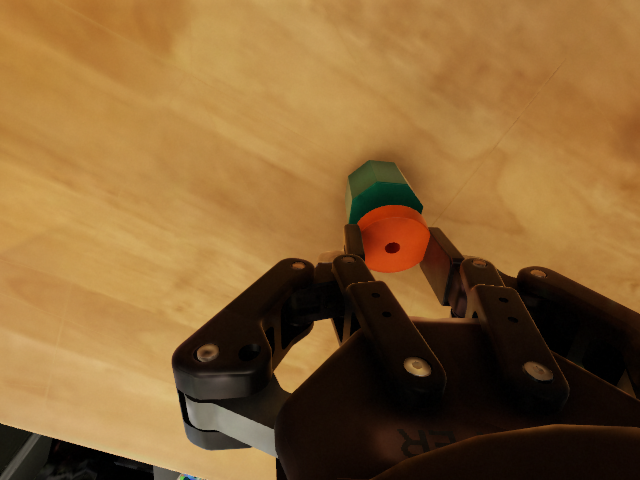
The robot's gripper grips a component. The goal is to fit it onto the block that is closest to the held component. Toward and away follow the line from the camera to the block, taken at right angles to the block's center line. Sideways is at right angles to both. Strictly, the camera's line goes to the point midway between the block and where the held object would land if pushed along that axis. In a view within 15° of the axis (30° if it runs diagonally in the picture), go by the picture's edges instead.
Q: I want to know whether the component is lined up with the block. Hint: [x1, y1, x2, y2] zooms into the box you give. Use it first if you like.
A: [290, 150, 440, 300]
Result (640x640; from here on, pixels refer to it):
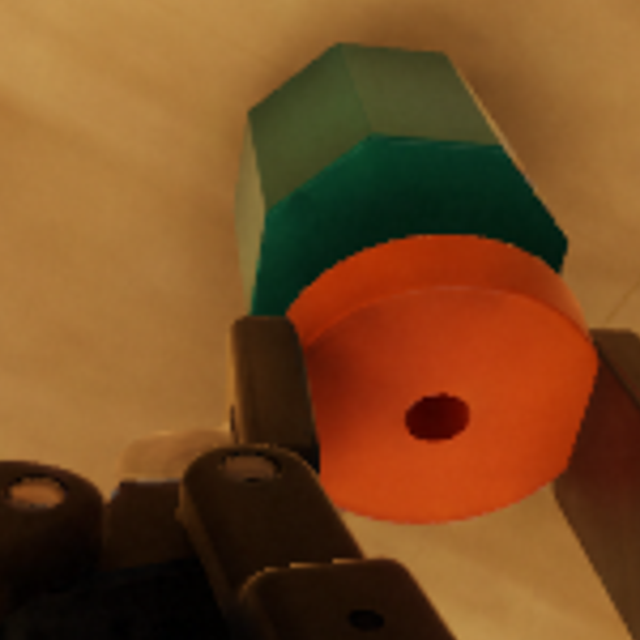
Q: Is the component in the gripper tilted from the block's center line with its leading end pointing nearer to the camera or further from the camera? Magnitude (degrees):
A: nearer, 10.5°
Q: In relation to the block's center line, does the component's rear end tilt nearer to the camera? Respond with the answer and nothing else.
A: no
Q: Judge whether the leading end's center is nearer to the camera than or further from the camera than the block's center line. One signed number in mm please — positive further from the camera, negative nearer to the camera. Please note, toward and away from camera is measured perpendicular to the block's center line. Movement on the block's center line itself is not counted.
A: +4.7
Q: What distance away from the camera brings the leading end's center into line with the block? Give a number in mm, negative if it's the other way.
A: -4.7
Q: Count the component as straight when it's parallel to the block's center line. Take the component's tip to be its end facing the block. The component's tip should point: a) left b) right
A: a
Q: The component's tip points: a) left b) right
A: b
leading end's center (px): [425, 358]
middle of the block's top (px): [405, 285]
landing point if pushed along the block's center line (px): [411, 318]
